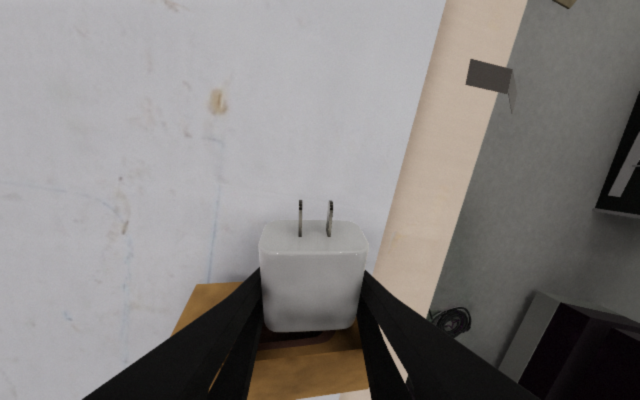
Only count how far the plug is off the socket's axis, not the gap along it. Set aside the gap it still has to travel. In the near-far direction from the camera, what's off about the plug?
It's too near the camera.

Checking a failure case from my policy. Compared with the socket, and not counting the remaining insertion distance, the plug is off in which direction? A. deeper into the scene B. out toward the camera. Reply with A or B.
B

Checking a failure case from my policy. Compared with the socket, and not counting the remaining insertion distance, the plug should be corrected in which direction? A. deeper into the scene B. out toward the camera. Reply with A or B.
A

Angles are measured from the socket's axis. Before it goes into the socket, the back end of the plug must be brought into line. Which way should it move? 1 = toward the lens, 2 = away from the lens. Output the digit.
1

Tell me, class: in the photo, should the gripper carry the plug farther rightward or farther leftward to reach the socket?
It should carry it farther leftward.

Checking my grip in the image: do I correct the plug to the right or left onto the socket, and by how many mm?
Left, 16 mm

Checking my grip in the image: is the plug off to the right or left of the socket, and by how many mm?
Right, 16 mm

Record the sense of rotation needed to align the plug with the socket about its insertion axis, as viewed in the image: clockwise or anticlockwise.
anticlockwise

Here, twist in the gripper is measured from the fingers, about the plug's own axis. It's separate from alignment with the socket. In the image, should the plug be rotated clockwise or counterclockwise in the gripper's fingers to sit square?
clockwise
